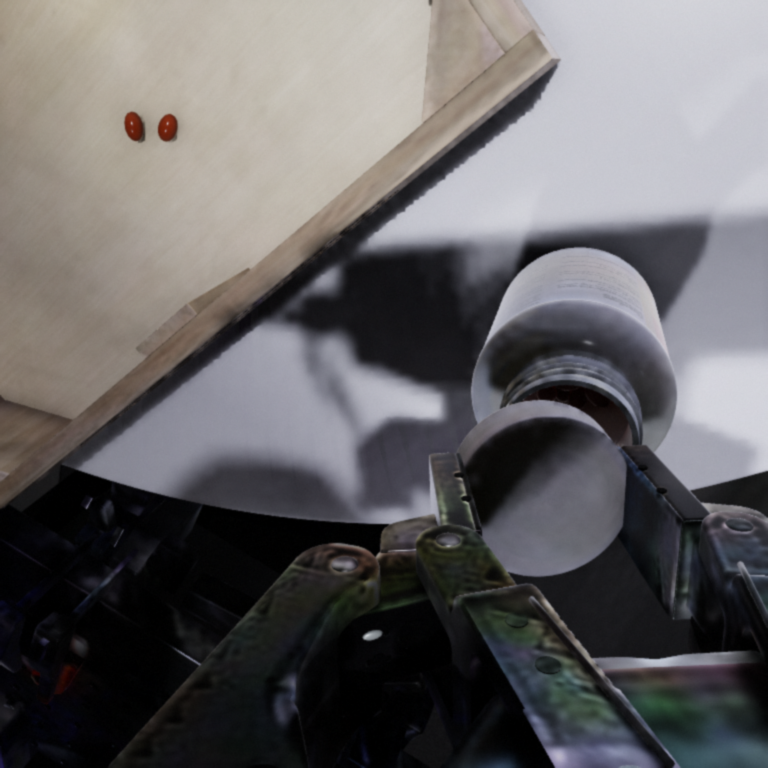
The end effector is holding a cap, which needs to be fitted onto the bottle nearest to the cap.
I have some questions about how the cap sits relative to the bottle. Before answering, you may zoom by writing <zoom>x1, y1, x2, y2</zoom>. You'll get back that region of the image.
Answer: <zoom>350, 310, 740, 700</zoom>
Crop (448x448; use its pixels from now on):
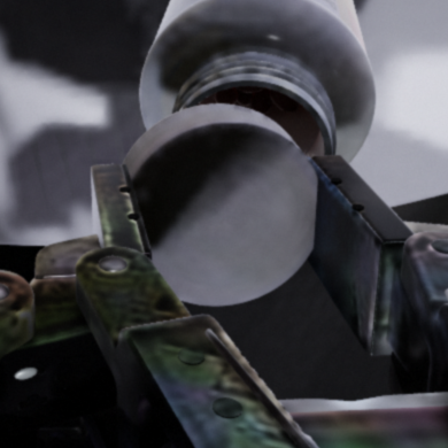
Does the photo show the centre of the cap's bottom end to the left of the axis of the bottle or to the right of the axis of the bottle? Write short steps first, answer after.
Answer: Leading end at (210, 195), bottle at (249, 151)
Gap along the axis ≈ 13.3 mm
Pushed straight on, it lands at (215, 163)
Its miss has a component of 32.2 px to the left
Scale that way ≈ 4.69 px/mm
Offset = 32.2 / 4.69 = 6.9 mm
Final answer: Left
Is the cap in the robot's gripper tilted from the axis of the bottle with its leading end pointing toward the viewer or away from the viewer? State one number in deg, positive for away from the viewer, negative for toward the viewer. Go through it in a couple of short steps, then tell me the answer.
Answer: Leading end at (210, 195)
10 mm back along its center line: (222, 216)
If it were straight, that would be at (207, 221)
The difference has a component of 5.7 px toward the viewer
At about 4.32 px/mm, that's 5.7 / 4.32 = 1.3 mm
Its tail end leans asin(1.3 / 10) = 7° that way, so its leading end points away from the viewer
Final answer: 7
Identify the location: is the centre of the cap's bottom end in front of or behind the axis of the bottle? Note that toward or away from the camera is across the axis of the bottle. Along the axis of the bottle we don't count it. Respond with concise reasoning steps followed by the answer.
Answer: Leading end at (210, 195), bottle at (249, 151)
Gap along the axis ≈ 13.3 mm
Pushed straight on, it lands at (215, 163)
Its miss has a component of 16.2 px away from the viewer
Scale that way ≈ 4.0 px/mm
Offset = 16.2 / 4.0 = 4.0 mm
Final answer: Behind
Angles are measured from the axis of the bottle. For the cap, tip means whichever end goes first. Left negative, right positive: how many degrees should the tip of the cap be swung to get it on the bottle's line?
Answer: 16°
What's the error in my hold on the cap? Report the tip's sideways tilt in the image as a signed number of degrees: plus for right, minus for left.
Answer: -16°
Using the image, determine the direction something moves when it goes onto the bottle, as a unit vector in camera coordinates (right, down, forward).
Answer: [0.26, -0.40, 0.88]
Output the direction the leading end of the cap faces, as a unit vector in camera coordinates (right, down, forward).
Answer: [-0.02, -0.29, 0.96]
